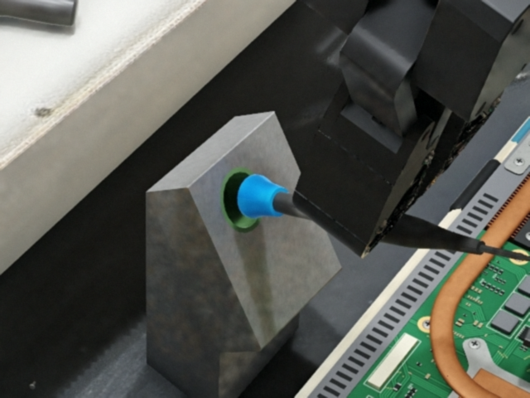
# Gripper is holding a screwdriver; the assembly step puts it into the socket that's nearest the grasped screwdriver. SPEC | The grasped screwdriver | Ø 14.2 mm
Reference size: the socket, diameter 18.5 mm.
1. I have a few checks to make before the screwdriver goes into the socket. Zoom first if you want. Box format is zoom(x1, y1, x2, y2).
zoom(200, 100, 330, 230)
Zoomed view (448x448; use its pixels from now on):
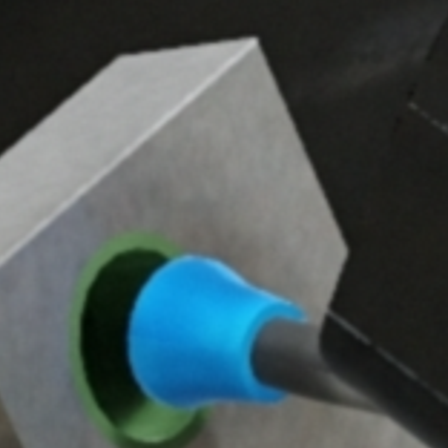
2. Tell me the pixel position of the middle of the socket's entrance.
[146, 345]
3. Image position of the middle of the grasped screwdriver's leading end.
[175, 329]
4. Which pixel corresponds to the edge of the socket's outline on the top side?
[135, 247]
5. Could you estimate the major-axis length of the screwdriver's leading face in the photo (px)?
150 px
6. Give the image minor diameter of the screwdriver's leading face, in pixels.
104 px
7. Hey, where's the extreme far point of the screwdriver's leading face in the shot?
[228, 325]
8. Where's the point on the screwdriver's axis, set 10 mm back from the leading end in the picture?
[249, 346]
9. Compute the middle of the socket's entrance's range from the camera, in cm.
68.6 cm
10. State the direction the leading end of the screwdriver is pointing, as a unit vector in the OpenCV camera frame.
[-0.70, -0.16, 0.69]
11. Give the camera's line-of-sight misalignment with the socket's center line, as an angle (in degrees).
47.9°
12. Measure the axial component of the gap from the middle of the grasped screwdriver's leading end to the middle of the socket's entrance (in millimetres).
4.9 mm
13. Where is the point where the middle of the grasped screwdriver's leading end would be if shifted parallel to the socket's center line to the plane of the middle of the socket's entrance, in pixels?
[136, 333]
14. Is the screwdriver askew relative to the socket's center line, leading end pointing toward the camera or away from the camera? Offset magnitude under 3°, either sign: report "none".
Away
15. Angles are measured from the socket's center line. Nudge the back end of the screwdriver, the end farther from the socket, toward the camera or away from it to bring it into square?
Away from it
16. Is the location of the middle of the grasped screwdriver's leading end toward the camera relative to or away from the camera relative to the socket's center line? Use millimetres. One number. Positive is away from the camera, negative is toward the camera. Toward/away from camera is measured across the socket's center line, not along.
-1.1
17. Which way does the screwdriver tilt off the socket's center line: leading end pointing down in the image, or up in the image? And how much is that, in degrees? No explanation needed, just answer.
Up, 13.4°
